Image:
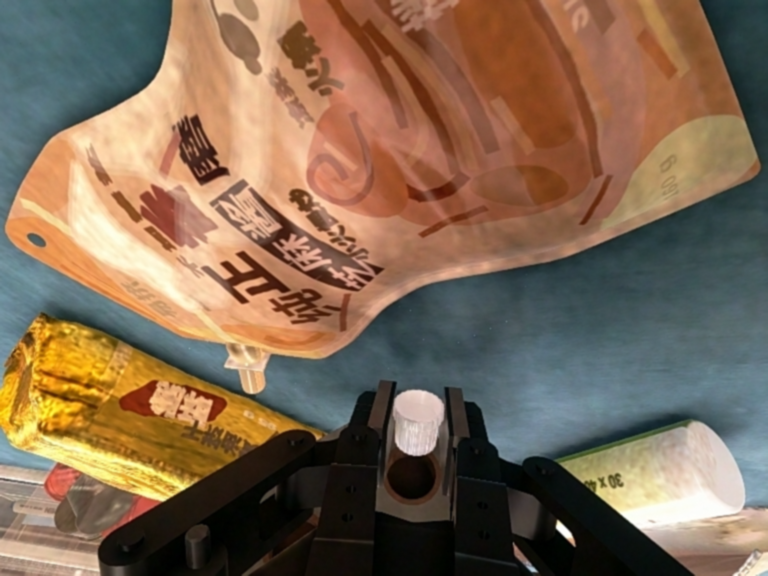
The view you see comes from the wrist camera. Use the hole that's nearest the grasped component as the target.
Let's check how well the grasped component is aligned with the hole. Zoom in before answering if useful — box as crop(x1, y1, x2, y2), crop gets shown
crop(320, 380, 480, 540)
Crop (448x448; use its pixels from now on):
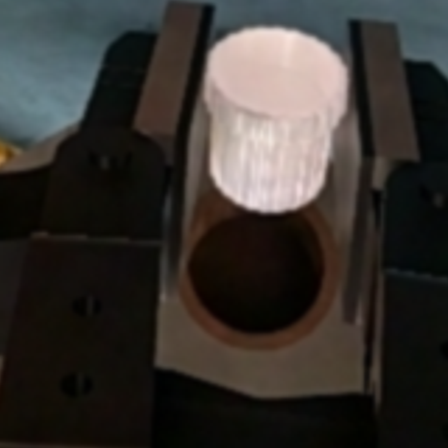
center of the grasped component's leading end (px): (266, 171)
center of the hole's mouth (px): (255, 260)
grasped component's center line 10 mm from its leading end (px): (272, 115)
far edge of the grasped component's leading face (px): (277, 133)
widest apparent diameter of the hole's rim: 144 px
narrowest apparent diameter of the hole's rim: 136 px
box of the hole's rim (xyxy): [187, 192, 324, 333]
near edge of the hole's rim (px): (241, 332)
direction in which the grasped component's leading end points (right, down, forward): [-0.04, 0.90, 0.43]
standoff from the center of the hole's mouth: 28.2 mm
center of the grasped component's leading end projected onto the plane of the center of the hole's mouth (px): (253, 238)
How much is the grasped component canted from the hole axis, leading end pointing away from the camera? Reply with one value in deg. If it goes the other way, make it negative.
-26
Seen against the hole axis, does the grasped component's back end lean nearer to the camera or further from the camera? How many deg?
further, 26°
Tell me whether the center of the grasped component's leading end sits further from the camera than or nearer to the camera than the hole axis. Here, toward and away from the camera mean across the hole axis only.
further
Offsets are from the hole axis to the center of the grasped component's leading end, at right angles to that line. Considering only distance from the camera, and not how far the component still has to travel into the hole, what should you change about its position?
Move it closer to the camera
